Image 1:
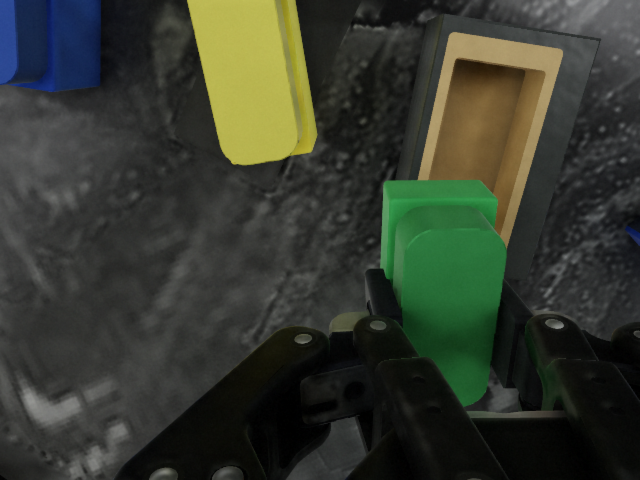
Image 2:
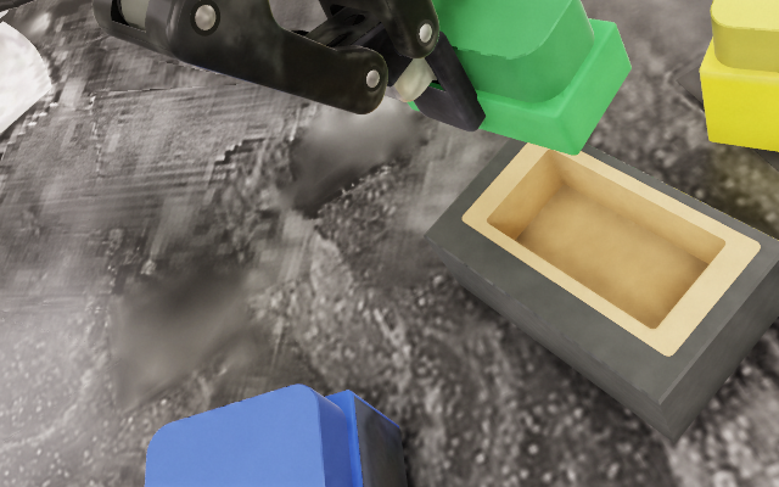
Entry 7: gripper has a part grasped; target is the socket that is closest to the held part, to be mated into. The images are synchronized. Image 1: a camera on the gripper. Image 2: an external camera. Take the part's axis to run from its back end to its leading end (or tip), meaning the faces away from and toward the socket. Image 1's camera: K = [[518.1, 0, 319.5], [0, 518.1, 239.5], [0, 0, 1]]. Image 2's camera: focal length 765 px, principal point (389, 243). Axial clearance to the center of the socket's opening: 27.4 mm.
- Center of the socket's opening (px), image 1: (478, 154)
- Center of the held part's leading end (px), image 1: (425, 268)
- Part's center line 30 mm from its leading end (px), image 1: (444, 315)
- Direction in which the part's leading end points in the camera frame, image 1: [0.01, -0.40, 0.92]
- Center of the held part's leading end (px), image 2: (513, 89)
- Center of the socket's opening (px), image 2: (596, 230)
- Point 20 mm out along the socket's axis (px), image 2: (583, 195)
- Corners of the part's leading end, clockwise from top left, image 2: (460, 33), (633, 66), (577, 157), (409, 109)
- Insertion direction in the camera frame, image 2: [0.40, 0.47, 0.78]
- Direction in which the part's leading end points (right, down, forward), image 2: [0.47, 0.47, 0.75]
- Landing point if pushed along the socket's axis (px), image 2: (536, 142)
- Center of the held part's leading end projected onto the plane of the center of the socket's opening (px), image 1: (415, 241)
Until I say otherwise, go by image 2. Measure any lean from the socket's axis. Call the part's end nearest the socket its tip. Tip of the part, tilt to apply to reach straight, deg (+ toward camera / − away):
-2°
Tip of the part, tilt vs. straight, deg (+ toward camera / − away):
2°
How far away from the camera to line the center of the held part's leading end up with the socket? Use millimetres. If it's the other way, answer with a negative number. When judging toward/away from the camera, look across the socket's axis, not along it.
-39.7
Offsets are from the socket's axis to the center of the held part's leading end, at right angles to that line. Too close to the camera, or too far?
Too far.
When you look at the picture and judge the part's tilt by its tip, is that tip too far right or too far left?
The tip is too far right.
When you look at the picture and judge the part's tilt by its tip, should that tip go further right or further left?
The tip should go further left.
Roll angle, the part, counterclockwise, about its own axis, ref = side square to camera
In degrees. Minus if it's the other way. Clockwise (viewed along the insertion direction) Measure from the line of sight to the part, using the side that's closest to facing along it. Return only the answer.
36
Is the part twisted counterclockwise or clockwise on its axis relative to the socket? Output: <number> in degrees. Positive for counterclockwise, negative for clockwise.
9
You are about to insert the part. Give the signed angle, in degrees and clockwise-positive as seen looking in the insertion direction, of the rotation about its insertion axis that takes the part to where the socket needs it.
+9°
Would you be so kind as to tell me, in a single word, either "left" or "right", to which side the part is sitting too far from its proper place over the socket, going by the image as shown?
left
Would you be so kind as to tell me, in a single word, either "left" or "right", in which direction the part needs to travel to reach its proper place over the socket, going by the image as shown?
right
